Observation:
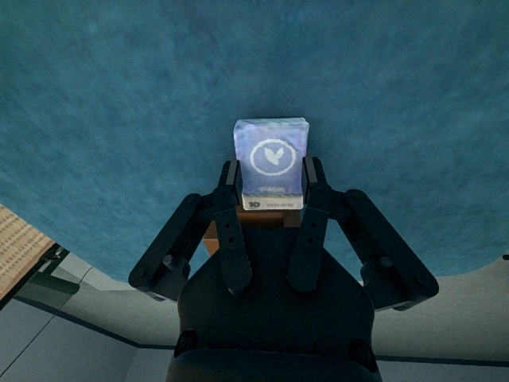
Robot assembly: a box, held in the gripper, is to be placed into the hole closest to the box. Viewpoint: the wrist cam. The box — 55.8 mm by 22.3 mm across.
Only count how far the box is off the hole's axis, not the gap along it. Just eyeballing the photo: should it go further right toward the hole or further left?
It should go further left.
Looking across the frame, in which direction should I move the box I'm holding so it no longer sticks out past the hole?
To the left.
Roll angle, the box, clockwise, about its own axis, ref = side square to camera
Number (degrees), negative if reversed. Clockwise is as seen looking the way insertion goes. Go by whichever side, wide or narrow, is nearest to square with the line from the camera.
+1.1
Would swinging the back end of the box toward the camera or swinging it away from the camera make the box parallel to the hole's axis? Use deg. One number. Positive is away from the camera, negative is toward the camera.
-7.3
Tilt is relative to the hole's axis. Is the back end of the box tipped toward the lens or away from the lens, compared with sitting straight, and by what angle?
Away from the lens, 7.3°
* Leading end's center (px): (272, 203)
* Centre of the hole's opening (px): (255, 222)
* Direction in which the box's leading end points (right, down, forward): [0.07, 0.83, 0.55]
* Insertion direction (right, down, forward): [0.10, 0.75, 0.65]
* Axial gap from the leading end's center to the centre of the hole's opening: 29 mm
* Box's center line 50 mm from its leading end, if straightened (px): (269, 157)
